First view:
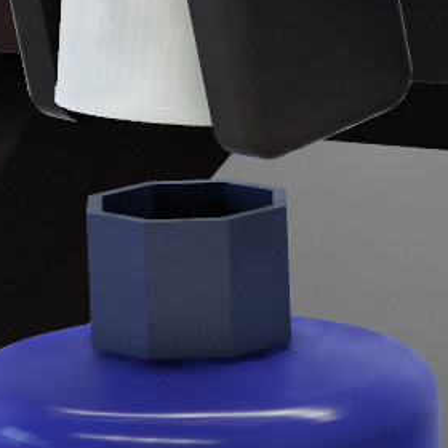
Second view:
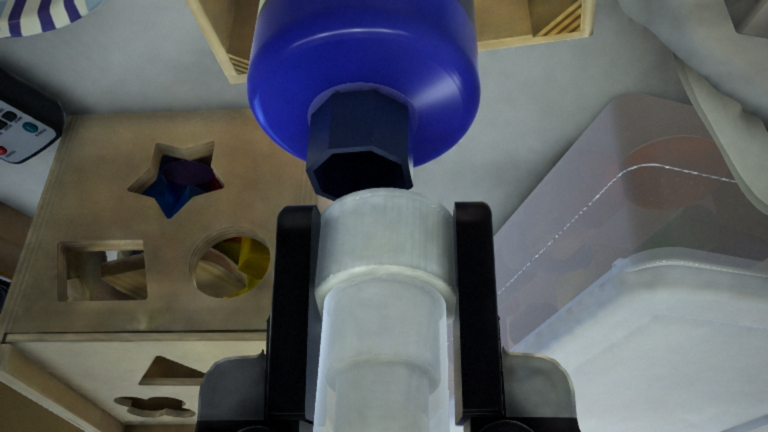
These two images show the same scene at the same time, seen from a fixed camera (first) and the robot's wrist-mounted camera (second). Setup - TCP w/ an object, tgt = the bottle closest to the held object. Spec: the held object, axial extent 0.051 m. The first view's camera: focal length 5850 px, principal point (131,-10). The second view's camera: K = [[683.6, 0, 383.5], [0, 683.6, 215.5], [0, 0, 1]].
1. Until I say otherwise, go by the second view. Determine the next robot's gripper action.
Swing the object's tail end 6 degrees away from the camera, pivoting on its leading end. Shift the object 5.6 mm left and 2.9 mm towards the camera. Then slide it straight on.
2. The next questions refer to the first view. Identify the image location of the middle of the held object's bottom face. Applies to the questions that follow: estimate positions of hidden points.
(190,108)
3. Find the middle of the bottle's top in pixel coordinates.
(187,200)
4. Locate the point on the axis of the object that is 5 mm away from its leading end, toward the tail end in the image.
(193,60)
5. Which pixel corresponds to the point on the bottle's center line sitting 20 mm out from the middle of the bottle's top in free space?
(180,10)
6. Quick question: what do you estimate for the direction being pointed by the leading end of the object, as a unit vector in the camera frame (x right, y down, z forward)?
[-0.05, 0.99, 0.10]
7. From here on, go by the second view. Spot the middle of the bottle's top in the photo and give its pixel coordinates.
(360,178)
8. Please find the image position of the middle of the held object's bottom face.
(387,232)
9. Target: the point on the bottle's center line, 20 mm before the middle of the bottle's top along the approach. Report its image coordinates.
(356,266)
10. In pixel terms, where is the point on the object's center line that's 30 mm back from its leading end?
(383,373)
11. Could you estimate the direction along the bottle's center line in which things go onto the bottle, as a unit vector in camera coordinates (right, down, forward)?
[0.02, -0.84, 0.53]
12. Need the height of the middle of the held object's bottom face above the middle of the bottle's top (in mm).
10.8 mm
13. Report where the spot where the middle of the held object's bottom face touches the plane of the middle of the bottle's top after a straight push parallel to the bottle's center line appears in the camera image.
(387,187)
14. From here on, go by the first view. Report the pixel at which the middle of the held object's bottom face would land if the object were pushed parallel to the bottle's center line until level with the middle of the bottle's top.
(194,212)
